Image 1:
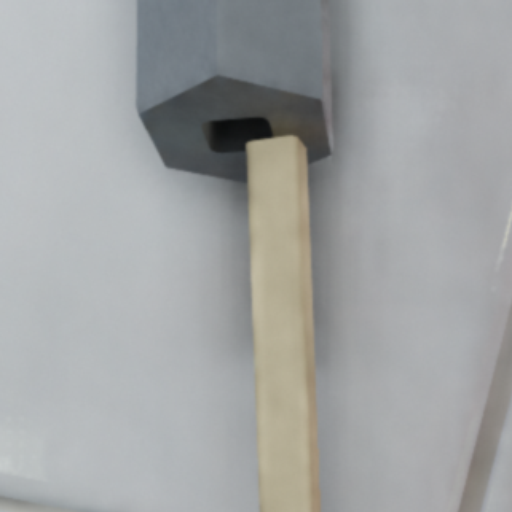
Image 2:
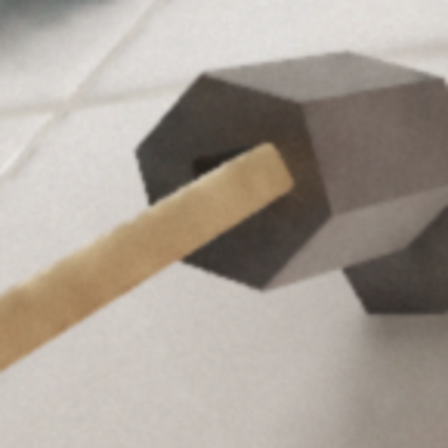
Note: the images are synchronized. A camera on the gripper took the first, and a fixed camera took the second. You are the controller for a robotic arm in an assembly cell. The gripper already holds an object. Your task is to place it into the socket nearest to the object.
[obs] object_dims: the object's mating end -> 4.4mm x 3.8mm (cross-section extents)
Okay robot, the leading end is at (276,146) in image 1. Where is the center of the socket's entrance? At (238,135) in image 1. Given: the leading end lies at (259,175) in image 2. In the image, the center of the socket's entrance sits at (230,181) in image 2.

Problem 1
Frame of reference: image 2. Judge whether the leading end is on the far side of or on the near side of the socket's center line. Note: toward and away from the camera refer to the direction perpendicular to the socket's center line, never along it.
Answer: Near side

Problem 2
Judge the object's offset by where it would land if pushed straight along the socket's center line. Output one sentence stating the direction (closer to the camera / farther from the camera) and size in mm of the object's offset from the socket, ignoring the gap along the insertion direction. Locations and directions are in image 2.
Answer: The object is 3.1 mm closer to the camera.

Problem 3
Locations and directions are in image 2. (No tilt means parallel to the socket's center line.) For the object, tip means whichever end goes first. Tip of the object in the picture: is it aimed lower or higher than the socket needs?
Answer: higher

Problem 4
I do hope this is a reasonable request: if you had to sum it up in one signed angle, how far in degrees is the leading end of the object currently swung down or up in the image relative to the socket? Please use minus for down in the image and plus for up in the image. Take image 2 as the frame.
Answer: +9°

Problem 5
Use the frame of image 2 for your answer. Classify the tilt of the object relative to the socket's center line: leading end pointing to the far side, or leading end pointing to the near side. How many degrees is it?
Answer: 0°

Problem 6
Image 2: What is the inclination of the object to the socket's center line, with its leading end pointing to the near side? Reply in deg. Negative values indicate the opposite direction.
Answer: 0

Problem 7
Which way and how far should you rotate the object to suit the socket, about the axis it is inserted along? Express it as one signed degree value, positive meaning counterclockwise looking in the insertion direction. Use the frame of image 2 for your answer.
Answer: -9°
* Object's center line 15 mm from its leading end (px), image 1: (283,328)
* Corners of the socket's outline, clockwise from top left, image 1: (198,121), (267,116), (277,148), (212,153)
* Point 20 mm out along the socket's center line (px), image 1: (241,369)
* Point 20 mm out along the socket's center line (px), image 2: (92,212)
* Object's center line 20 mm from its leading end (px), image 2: (135,249)
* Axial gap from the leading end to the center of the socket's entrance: 1.2 mm
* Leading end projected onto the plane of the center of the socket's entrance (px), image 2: (267,173)
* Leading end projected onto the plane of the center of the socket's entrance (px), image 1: (276,133)

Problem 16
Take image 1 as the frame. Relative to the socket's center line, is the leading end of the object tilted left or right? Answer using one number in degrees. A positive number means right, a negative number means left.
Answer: -1
